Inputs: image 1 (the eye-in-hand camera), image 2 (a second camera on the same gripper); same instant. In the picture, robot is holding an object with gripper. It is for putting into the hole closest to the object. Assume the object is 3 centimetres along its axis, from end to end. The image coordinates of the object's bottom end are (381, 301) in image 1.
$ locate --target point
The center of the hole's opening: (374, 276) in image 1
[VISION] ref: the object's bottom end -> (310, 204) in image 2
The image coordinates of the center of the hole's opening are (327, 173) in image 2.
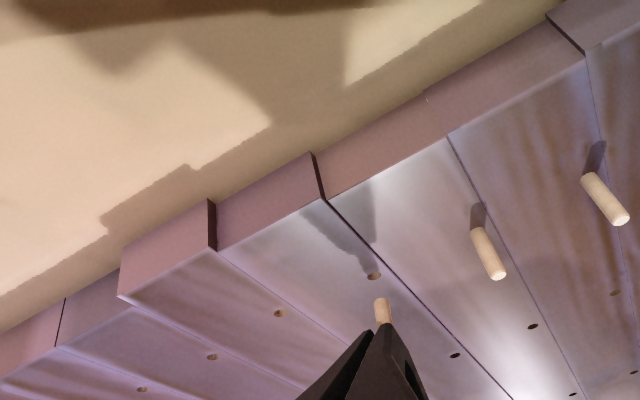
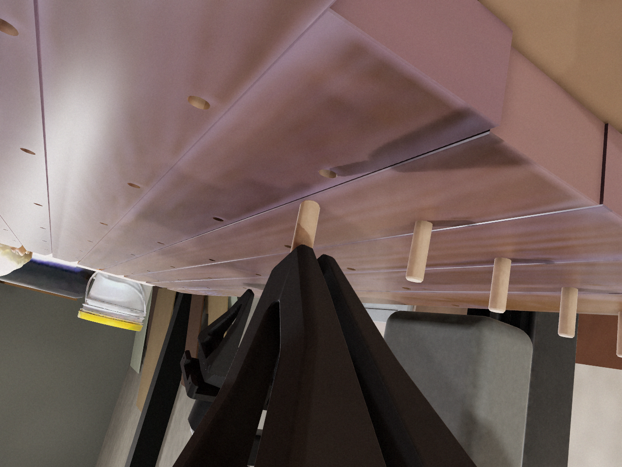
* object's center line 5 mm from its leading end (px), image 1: (382, 312)
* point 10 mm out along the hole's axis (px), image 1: (380, 298)
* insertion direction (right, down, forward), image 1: [-0.17, -0.71, 0.68]
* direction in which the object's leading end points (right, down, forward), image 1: [-0.03, -0.62, 0.79]
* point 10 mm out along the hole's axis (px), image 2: (319, 206)
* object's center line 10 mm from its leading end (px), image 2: (304, 235)
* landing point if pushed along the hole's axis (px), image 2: (317, 174)
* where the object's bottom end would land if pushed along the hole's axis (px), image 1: (374, 281)
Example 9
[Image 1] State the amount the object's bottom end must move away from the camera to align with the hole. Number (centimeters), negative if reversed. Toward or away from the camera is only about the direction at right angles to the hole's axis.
-0.36
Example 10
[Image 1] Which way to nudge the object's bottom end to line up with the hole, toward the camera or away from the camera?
toward
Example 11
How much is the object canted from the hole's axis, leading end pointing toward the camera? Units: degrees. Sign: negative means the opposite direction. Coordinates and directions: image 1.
-10
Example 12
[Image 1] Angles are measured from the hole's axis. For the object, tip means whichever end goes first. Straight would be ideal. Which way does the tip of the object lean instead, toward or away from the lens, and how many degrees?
Away from the lens, 10°
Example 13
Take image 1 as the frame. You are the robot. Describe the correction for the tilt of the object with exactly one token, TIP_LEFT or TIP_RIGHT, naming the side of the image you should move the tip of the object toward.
TIP_LEFT
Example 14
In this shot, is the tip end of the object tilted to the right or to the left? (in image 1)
It's tilted to the right.
